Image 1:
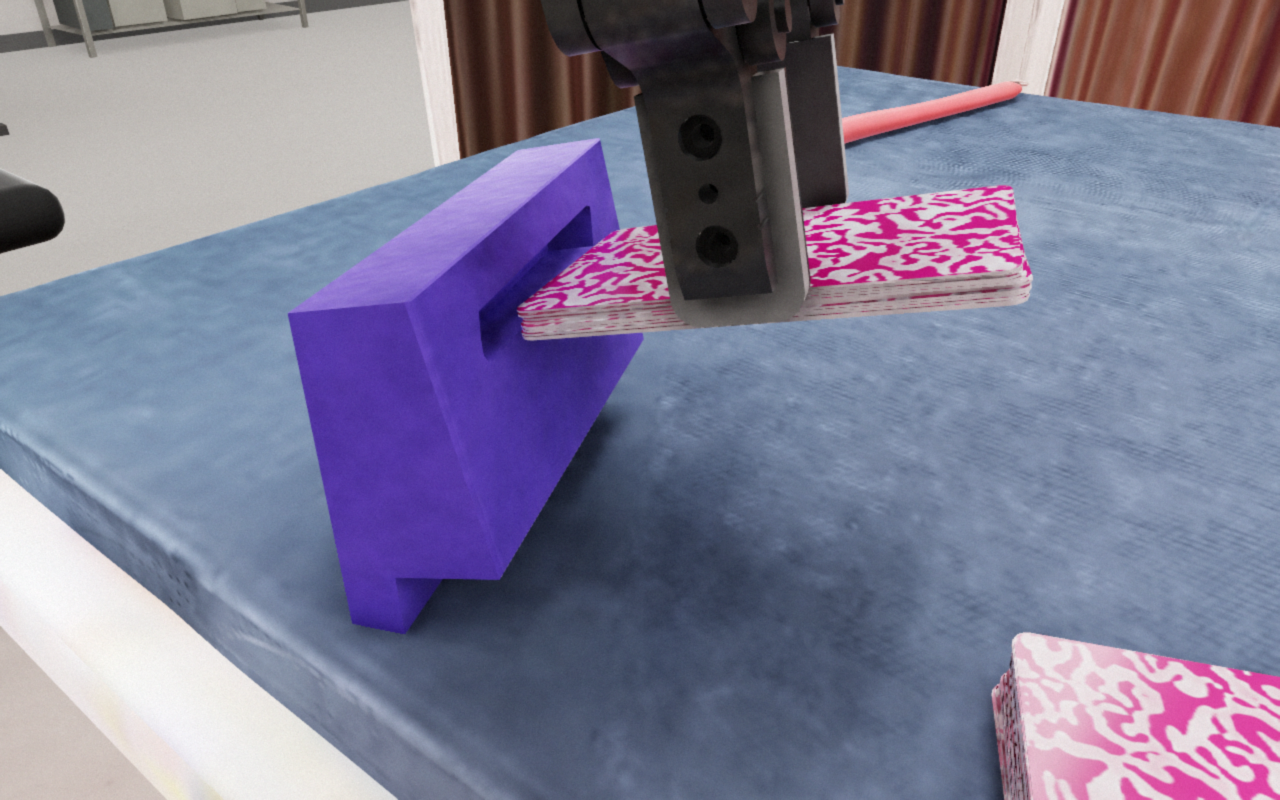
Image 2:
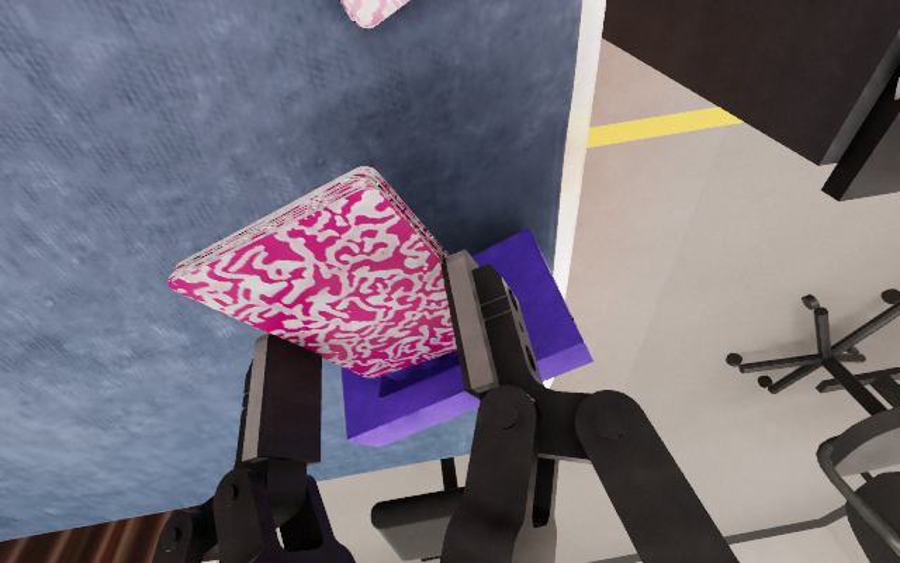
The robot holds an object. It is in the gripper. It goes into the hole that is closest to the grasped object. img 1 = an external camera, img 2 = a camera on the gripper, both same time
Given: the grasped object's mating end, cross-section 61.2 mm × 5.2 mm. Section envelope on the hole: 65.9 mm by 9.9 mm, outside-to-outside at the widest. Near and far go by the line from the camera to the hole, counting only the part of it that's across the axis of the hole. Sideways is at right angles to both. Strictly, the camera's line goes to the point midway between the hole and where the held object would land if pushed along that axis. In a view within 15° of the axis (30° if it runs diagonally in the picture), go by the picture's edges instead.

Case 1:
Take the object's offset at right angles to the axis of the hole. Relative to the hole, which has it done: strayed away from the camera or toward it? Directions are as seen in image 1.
away
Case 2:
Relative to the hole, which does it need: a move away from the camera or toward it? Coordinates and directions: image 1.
toward
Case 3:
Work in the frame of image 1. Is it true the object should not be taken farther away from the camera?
Yes
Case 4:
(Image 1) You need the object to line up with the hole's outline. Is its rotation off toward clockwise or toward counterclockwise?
It's off toward clockwise.
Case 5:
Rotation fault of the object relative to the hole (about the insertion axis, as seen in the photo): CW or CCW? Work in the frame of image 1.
CW
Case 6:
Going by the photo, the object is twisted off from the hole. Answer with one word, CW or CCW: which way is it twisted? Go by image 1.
CW
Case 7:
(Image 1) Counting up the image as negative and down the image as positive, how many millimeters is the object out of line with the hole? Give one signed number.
+2 mm
